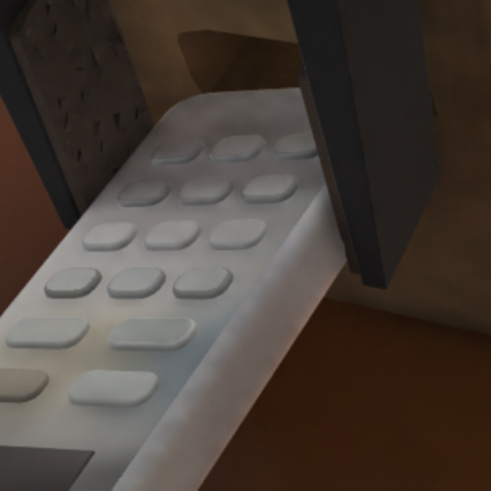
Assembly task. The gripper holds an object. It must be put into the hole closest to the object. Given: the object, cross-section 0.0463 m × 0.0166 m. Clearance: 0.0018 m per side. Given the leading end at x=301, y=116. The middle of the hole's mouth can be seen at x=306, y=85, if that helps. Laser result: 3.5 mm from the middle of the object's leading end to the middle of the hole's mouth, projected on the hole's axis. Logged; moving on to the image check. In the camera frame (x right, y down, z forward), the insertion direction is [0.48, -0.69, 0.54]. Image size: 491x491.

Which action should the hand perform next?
Tilt the object's rear end 13 deg further from the camera, pivoting on its leading end. Twist it 9 deg clockwise, as seen from its rear end. Move the object 2 mm to the left and 4 mm nearer to the camera. Then push it straight in.
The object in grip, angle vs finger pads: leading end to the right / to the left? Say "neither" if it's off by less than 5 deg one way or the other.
neither
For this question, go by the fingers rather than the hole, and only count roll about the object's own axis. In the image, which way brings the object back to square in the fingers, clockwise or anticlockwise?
clockwise
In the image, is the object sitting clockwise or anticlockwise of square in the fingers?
anticlockwise
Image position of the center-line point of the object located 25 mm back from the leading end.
x=242, y=196
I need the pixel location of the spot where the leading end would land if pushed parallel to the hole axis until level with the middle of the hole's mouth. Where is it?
x=310, y=102
